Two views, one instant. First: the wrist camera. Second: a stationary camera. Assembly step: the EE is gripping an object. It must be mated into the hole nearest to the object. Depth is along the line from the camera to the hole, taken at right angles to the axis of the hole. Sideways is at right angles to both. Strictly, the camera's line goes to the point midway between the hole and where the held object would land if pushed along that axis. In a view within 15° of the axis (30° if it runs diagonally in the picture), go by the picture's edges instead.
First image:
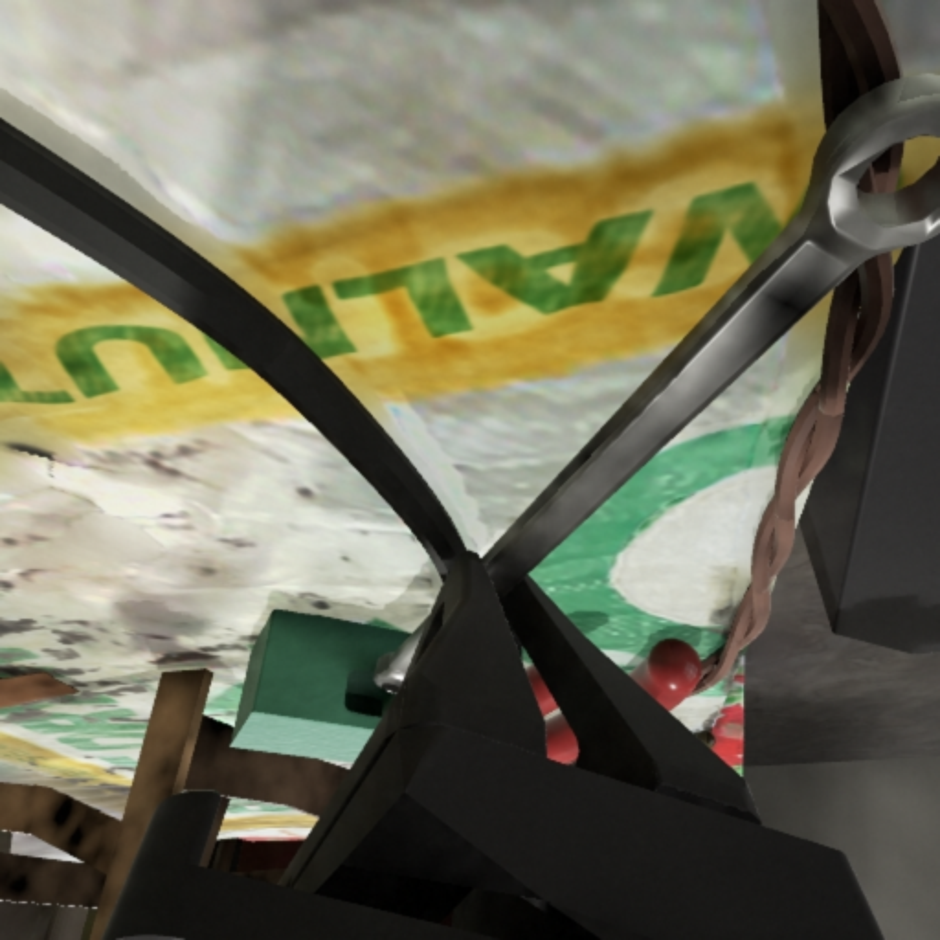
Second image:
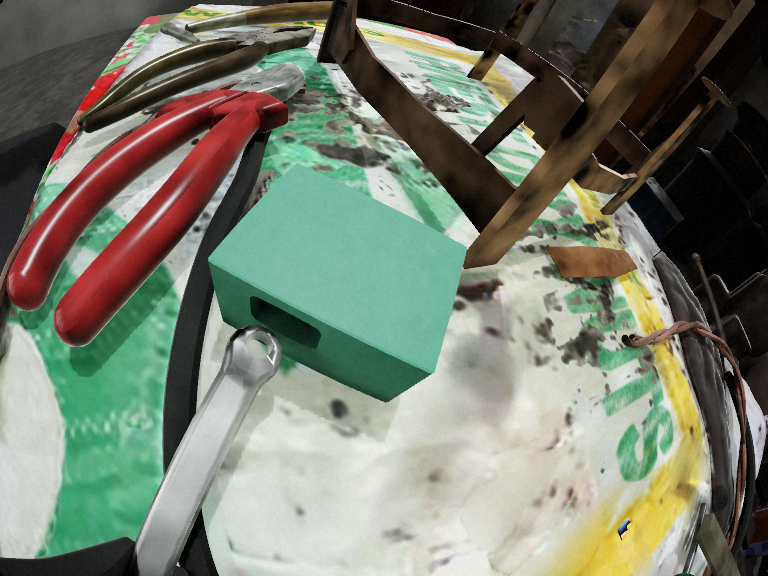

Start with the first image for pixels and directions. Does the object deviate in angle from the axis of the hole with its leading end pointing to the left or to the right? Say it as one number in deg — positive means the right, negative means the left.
0
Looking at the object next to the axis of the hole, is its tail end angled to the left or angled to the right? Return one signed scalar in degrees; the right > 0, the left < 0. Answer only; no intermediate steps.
0
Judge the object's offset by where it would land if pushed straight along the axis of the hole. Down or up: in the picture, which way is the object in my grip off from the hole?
up
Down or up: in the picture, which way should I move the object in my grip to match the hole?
down
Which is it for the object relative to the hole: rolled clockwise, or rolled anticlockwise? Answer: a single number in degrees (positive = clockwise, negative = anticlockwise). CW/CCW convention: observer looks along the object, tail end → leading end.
10
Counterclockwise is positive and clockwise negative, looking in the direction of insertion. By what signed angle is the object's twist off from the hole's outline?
-10°
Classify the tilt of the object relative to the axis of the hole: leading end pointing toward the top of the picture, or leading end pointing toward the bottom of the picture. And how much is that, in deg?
Down, 1 degree
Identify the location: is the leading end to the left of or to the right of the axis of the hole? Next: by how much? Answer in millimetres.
Right, 3.5 mm
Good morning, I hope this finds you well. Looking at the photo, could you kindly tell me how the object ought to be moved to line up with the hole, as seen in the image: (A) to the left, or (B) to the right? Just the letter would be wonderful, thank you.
A
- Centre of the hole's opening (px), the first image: (376, 693)
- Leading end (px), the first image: (390, 681)
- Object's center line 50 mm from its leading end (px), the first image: (451, 619)
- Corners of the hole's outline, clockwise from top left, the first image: (348, 666), (407, 677), (403, 720), (343, 711)
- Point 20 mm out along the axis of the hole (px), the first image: (397, 673)
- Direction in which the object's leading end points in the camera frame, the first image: [-0.41, 0.54, 0.73]
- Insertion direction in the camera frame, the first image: [-0.41, 0.53, 0.74]
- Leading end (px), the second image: (267, 332)
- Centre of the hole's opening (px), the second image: (283, 323)
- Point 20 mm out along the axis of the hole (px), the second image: (244, 394)
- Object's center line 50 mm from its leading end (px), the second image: (174, 509)
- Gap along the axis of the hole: 2.6 mm
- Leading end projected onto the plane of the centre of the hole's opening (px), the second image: (271, 323)
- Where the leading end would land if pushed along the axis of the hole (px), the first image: (387, 683)
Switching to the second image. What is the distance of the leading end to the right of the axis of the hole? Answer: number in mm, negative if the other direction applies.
-2.6
